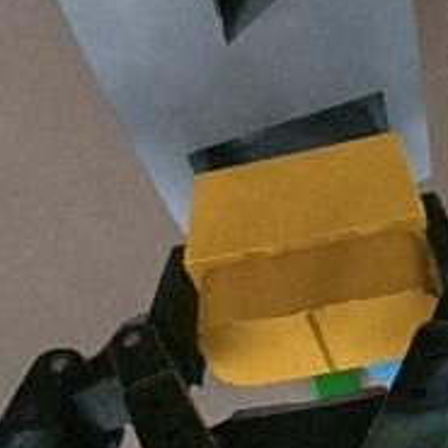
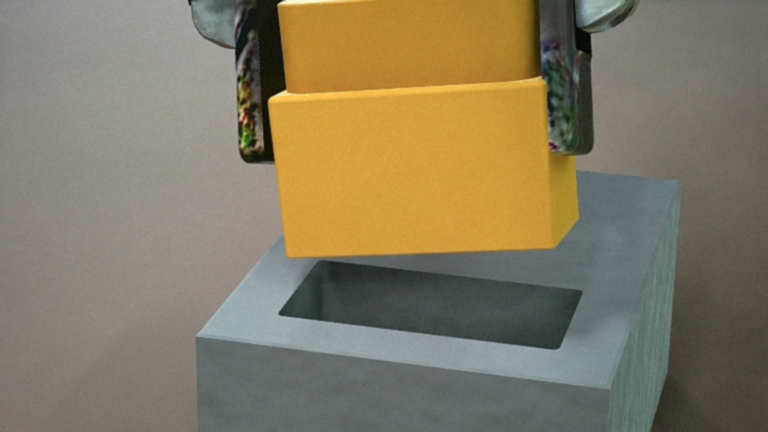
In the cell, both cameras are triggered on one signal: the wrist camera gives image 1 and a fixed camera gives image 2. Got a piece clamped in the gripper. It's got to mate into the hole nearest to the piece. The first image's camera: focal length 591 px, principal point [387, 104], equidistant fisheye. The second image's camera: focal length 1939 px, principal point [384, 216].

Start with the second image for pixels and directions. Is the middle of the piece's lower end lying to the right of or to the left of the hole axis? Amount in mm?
0.0 mm

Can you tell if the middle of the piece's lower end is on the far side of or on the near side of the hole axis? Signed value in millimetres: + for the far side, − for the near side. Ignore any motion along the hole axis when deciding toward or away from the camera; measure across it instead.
0.5
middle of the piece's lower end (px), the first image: [307, 192]
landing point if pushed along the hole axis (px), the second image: [432, 301]
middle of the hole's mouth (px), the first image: [296, 159]
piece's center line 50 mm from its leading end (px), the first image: [319, 321]
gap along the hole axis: 15.8 mm
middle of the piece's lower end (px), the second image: [434, 238]
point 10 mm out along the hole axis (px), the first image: [303, 180]

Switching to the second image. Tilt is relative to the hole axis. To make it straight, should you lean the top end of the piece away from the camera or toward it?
toward

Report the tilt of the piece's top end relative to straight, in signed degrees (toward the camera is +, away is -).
-10°
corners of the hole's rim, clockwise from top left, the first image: [185, 154], [382, 90], [395, 162], [219, 221]
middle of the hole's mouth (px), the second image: [432, 302]
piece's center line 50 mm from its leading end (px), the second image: [413, 21]
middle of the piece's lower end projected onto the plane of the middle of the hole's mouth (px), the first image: [295, 158]

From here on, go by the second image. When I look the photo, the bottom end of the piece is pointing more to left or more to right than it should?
right

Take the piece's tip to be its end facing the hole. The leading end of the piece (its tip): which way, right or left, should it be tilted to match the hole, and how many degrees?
Left, 7°

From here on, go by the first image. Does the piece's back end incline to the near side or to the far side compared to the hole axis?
near side

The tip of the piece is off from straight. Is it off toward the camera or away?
away
